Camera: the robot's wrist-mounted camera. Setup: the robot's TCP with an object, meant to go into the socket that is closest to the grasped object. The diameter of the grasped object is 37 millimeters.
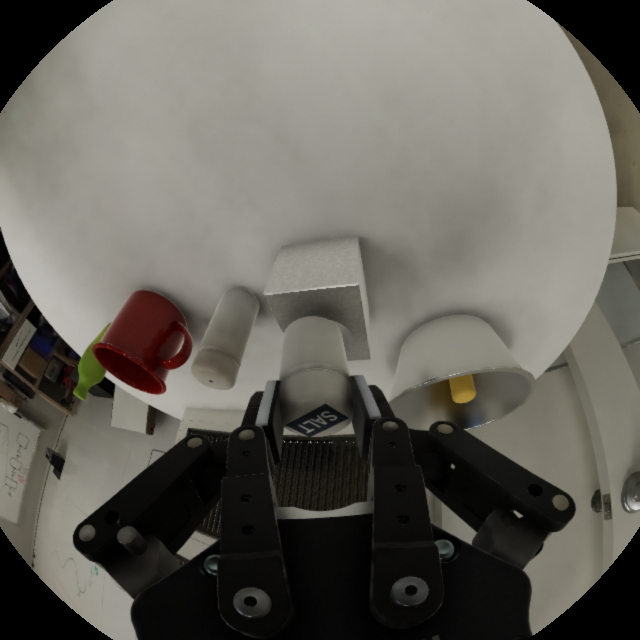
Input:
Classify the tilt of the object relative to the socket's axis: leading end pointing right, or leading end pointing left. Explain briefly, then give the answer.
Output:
Leading end at (312, 338)
50 mm back along its center line: (315, 404)
If it were straight, that would be at (301, 414)
The difference has a component of 12.9 px right
At about 2.01 px/mm, that's 12.9 / 2.01 = 6.4 mm
Its back end leans asin(6.4 / 50) = 7° that way, so its leading end points left
So: Left
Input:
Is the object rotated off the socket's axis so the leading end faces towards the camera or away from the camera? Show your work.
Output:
If it were straight, the object would be seen about 53° from end-on
It's seen about 39° from end-on
Its back end leans 53 - 39 = 14° towards the camera, so its leading end points away from the camera
So: Away
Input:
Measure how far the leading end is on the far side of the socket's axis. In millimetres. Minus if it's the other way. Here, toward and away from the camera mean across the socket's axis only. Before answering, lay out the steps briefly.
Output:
Leading end at (312, 338), socket at (323, 337)
Gap along the axis ≈ 13.3 mm
Pushed straight in, it lands at (314, 322)
Its miss has a component of 13.7 px towards the camera
Scale that way ≈ 0.93 px/mm
Offset = 13.7 / 0.93 = 14.7 mm
So: -14.7
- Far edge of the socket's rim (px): (321, 352)
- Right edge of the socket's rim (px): (351, 341)
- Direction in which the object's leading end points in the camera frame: [-0.05, -0.58, 0.81]
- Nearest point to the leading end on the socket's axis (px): (322, 353)
